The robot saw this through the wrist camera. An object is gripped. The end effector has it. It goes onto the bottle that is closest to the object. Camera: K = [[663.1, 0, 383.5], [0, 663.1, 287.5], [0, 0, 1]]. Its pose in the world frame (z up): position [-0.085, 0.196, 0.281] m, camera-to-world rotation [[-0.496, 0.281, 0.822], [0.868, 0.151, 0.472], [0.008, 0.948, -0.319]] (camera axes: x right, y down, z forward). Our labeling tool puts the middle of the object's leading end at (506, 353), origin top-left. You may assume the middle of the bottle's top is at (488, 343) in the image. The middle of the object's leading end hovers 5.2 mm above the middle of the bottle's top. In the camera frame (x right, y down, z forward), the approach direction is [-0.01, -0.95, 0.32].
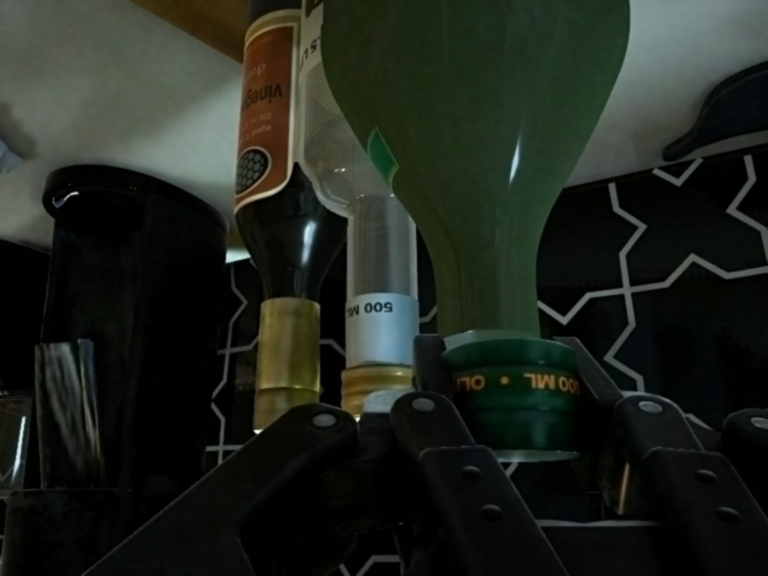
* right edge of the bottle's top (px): (541, 340)
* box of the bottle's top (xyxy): [437, 329, 541, 354]
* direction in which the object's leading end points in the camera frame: [0.01, -0.95, 0.33]
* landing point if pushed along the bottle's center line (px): (505, 331)
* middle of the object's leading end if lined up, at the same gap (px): (490, 363)
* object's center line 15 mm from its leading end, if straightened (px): (511, 419)
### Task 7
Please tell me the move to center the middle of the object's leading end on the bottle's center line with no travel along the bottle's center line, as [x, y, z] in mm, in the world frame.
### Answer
[10.5, 3.5, 0.0]
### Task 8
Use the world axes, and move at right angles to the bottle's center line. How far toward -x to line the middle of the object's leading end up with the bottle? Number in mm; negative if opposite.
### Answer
-10.5
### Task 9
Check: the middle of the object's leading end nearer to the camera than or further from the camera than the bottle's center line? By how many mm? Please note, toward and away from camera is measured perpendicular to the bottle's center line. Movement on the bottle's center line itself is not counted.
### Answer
10.3 mm nearer
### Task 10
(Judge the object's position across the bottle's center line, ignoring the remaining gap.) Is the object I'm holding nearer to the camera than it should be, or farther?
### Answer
It's nearer than it should be.
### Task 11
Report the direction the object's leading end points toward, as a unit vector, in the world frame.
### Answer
[0.00, 0.02, -1.00]
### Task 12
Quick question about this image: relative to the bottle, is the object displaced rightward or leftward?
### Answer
It's displaced rightward.
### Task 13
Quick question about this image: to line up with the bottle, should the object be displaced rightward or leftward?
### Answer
It should be displaced leftward.
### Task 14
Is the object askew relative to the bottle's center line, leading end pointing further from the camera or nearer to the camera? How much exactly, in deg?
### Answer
1° further
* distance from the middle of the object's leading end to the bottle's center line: 11.1 mm
